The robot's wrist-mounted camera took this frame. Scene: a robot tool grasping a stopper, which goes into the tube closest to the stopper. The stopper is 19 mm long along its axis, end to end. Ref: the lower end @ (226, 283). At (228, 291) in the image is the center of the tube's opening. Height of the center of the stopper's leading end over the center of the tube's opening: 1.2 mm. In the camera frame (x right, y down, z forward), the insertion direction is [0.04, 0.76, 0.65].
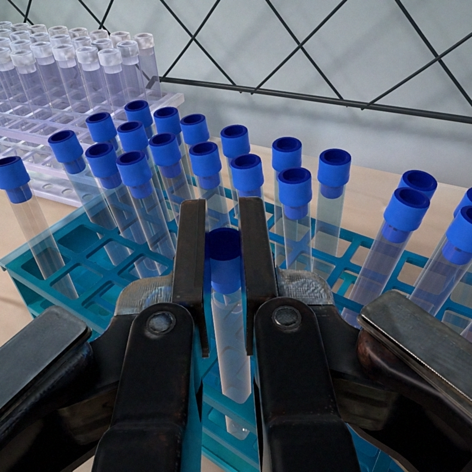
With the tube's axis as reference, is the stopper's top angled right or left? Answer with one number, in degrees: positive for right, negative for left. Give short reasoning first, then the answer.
Lower end at (226, 283)
10 mm back along its center line: (225, 263)
If it were straight, that would be at (225, 260)
The difference has a component of 0.2 px right
At about 3.31 px/mm, that's 0.2 / 3.31 = 0.1 mm
Its top leans asin(0.1 / 10) = 1° that way, so its lower end points left
Answer: 1

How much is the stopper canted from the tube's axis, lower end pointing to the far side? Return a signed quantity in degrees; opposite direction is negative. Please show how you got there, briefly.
Lower end at (226, 283)
10 mm back along its center line: (225, 263)
If it were straight, that would be at (225, 260)
The difference has a component of 2.4 px to the near side
At about 2.3 px/mm, that's 2.4 / 2.3 = 1.0 mm
Its top leans asin(1.0 / 10) = 6° that way, so its lower end points to the far side
Answer: 6

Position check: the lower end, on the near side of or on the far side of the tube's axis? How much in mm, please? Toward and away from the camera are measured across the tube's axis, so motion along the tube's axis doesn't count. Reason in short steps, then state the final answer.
Lower end at (226, 283), tube at (228, 291)
Gap along the axis ≈ 1.2 mm
Pushed straight in, it lands at (227, 285)
Its miss has a component of 6.2 px to the far side
Scale that way ≈ 2.35 px/mm
Offset = 6.2 / 2.35 = 2.6 mm
Answer: 2.6 mm to the far side
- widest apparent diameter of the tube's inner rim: 31 px
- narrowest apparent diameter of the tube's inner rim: 23 px
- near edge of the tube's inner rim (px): (229, 304)
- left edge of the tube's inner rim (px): (212, 293)
